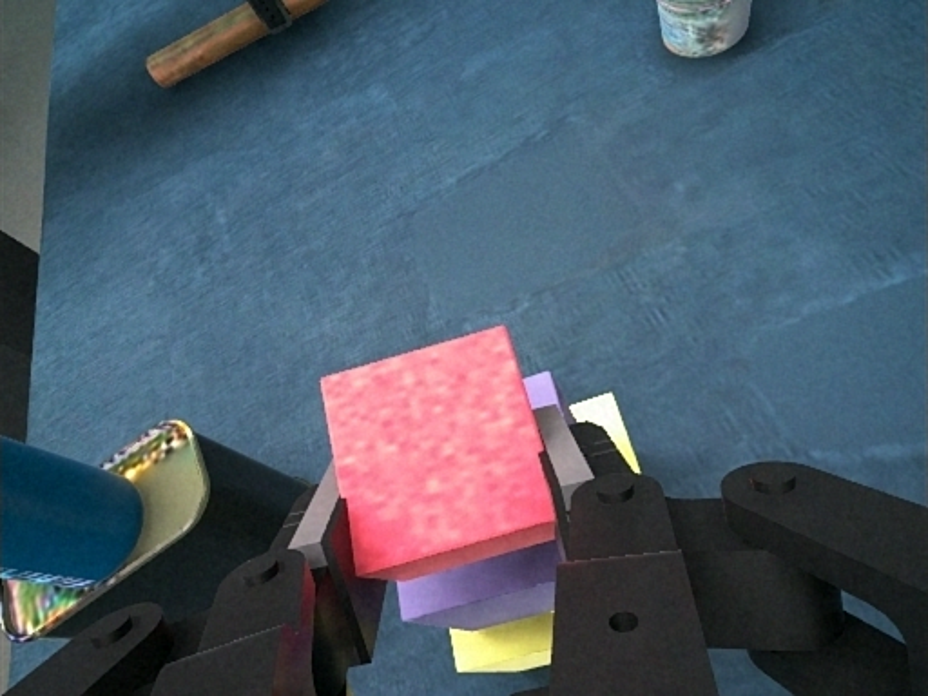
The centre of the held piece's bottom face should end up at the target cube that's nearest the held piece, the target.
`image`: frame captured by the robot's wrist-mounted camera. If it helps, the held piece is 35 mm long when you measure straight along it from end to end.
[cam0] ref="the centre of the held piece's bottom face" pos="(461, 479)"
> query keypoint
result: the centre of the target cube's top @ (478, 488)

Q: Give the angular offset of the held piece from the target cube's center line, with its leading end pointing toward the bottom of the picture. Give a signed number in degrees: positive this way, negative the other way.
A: -6

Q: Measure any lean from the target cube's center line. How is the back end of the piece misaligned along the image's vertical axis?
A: Tilted down

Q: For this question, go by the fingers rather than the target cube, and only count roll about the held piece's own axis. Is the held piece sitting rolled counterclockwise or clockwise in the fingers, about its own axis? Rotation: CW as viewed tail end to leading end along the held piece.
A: Counterclockwise

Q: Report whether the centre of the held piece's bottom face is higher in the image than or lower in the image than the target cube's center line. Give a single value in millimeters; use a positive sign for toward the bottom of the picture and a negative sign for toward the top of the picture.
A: +2

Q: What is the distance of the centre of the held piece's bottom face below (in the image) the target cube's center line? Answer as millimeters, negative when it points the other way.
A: +2

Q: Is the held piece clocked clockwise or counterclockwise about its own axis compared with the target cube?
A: Counterclockwise

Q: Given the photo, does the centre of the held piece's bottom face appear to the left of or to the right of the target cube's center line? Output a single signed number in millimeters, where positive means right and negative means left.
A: +1

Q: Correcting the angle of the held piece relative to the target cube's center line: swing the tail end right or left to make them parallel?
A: Left

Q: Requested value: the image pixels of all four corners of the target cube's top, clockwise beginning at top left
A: (375, 427), (550, 368), (610, 567), (399, 622)

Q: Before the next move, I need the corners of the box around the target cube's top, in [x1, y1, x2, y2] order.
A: [375, 368, 610, 622]

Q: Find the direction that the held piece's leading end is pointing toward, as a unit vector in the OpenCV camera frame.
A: [0.13, 0.37, 0.92]

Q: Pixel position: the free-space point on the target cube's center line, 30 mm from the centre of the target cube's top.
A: (433, 453)

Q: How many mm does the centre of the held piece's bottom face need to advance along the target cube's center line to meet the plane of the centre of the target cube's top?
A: 16 mm

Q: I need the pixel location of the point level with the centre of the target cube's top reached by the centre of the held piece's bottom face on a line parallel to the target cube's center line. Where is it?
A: (484, 496)
